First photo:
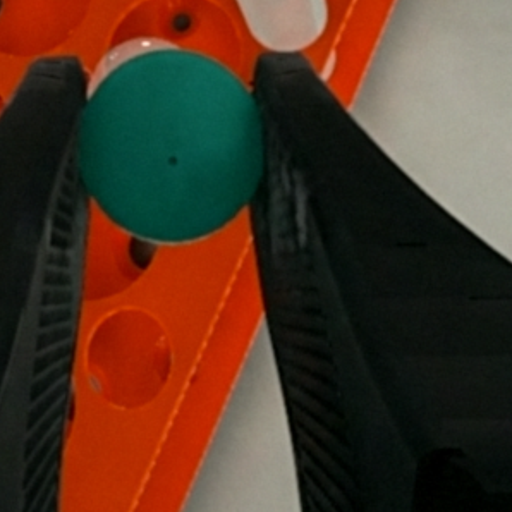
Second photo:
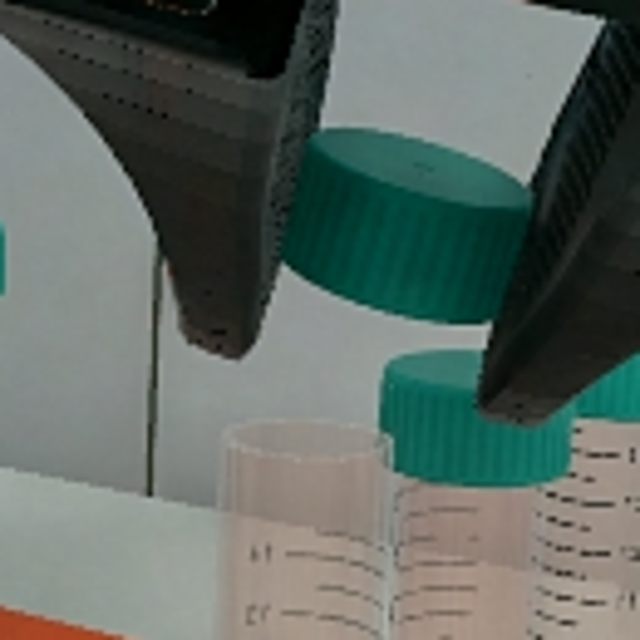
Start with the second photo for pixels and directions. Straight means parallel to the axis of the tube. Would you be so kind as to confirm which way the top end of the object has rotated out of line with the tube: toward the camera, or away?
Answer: Toward

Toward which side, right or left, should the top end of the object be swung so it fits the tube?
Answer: left

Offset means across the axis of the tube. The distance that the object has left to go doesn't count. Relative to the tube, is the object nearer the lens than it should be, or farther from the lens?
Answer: Nearer

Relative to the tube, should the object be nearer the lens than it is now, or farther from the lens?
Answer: Farther

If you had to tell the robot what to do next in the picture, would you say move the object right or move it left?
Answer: I'd say move it left.

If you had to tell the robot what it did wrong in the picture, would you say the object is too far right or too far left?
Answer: I'd say it's too far right.
